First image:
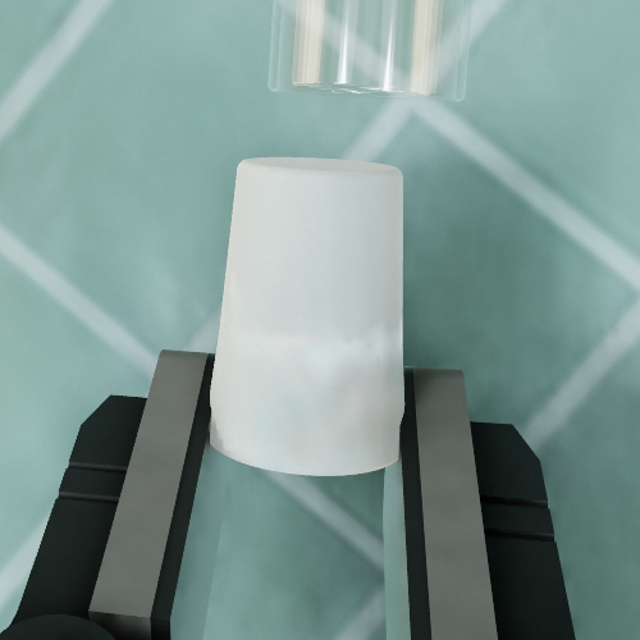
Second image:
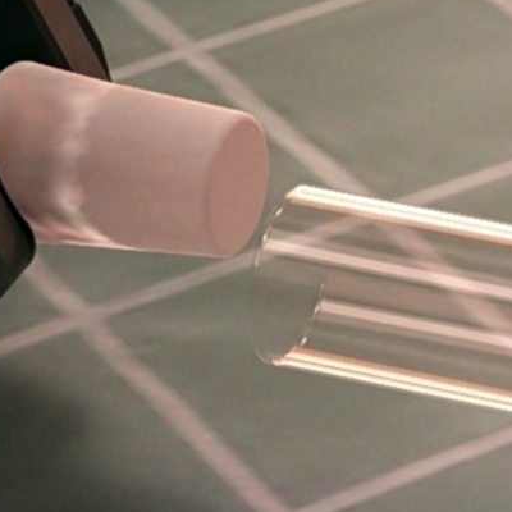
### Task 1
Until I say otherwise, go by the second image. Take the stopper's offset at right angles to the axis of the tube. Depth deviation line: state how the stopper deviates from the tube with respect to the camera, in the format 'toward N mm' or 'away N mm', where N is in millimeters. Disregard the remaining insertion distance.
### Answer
toward 1.0 mm
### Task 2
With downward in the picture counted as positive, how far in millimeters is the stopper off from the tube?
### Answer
-8.2 mm
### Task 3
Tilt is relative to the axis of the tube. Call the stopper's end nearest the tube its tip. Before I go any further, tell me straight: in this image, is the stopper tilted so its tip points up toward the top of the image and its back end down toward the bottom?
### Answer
Yes
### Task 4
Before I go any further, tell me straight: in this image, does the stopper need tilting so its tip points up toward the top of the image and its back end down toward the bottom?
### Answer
No
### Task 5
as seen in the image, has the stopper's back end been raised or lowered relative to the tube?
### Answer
it's been lowered.
